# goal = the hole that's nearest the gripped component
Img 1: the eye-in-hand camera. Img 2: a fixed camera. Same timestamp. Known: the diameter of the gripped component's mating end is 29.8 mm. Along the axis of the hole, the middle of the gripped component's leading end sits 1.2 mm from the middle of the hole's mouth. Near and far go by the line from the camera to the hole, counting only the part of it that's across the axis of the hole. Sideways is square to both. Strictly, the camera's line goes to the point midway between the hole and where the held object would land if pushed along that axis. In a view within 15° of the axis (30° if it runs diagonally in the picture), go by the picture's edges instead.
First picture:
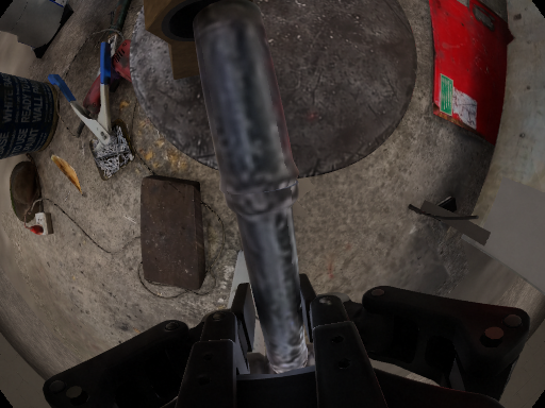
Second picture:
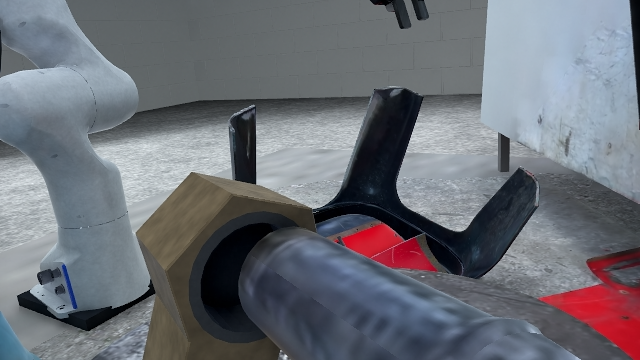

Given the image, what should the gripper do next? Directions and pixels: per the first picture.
Tilt the gripped component's back end 2° away from the camera, pivoting on its leading end. Shift the gripped component 9.2 mm left and 1.7 mm toward the camera. Then guide it straight in.
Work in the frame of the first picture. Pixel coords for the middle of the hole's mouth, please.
(204, 20)
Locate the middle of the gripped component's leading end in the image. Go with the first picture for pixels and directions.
(226, 19)
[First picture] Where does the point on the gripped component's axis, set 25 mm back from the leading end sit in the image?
(236, 67)
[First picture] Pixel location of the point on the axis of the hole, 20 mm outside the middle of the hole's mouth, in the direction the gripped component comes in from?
(212, 58)
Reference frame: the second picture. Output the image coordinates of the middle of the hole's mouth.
(255, 278)
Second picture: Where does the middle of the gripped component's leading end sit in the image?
(287, 278)
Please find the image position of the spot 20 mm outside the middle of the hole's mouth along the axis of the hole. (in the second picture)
(289, 307)
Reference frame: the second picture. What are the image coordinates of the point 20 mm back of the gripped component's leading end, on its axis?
(323, 303)
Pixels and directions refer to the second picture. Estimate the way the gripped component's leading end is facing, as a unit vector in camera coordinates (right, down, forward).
[-0.51, -0.14, 0.85]
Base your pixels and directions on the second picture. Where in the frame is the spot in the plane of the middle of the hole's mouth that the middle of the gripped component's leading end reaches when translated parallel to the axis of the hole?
(285, 277)
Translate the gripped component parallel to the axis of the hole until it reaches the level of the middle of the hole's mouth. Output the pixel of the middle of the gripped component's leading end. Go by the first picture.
(226, 17)
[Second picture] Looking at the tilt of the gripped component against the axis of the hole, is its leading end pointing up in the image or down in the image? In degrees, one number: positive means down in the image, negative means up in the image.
1
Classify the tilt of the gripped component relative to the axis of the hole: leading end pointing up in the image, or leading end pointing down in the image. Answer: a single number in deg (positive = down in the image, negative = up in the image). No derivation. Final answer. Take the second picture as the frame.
1
